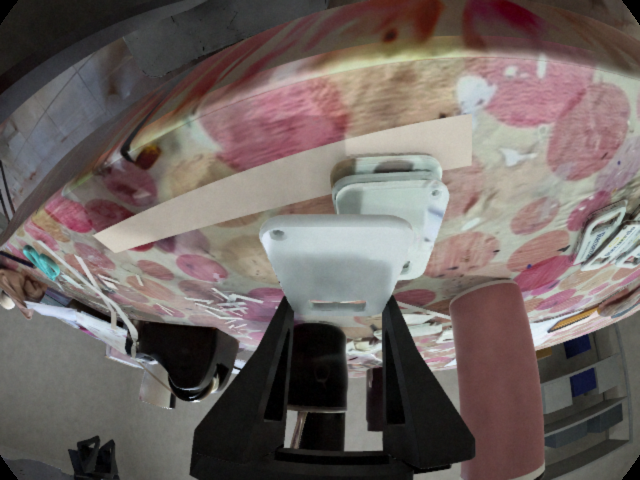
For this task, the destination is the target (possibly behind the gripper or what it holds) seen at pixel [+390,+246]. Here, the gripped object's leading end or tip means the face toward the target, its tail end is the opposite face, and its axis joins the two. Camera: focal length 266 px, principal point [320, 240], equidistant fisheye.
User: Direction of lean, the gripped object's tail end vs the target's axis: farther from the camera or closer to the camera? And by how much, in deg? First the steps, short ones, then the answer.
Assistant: If it were straight, the gripped object would be seen about 62° from end-on
It's seen about 63° from end-on
Its tail end leans 63 - 62 = 1° farther from the camera, so its leading end points closer to the camera
Final answer: Farther, 1°
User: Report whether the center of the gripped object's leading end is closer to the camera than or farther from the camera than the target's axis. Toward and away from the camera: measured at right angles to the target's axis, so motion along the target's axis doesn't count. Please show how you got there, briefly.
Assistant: Leading end at [337, 275], target at [390, 246]
Gap along the axis ≈ 27.1 mm
Pushed straight on, it lands at [337, 221]
Its miss has a component of 29.0 px closer to the camera
Scale that way ≈ 1.24 px/mm
Offset = 29.0 / 1.24 = 23.4 mm
Final answer: Closer
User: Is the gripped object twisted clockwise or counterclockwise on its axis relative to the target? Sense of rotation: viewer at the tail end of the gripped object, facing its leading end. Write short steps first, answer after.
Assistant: Across its leading end, its midline runs from [279, 274] to [395, 275]
Matched to the target, that would run from [281, 276] to [396, 273]
So it's rolled about 5° clockwise
Final answer: Clockwise
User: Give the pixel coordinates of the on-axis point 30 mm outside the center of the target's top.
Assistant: [396, 301]
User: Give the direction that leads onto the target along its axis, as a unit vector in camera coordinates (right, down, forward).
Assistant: [0.04, -0.82, 0.58]
